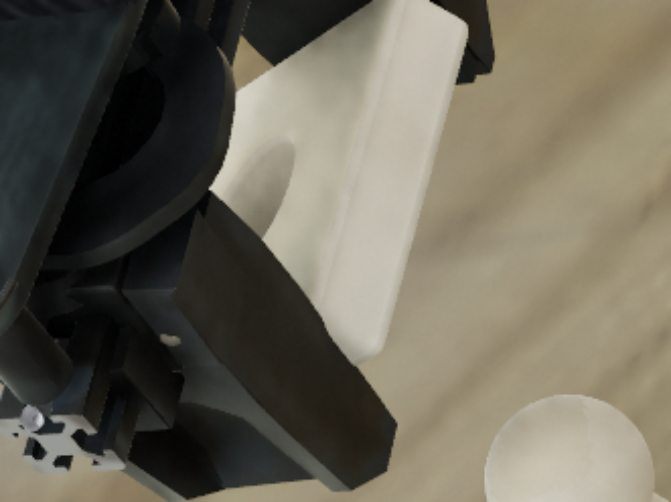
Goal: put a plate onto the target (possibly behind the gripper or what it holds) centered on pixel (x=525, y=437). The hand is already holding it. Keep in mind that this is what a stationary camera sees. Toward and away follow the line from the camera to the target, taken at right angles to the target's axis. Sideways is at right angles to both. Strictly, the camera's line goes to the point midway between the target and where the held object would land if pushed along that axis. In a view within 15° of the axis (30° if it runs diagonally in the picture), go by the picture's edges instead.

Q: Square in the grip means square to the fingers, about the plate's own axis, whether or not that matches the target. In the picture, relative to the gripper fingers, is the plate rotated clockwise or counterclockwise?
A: It's rotated clockwise.
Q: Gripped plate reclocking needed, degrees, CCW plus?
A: +3°
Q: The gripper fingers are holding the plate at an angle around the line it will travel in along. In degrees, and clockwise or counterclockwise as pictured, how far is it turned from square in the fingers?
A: 3 degrees, clockwise
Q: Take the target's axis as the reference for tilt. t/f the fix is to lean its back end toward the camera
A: true
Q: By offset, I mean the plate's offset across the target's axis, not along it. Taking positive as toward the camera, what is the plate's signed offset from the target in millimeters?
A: -6 mm
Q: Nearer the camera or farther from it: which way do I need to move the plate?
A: Nearer the camera.
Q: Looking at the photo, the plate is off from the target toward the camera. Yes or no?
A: No
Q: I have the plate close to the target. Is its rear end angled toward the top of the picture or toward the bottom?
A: Bottom
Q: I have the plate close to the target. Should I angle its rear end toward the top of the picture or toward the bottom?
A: Top
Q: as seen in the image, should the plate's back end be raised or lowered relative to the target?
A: it should be raised.
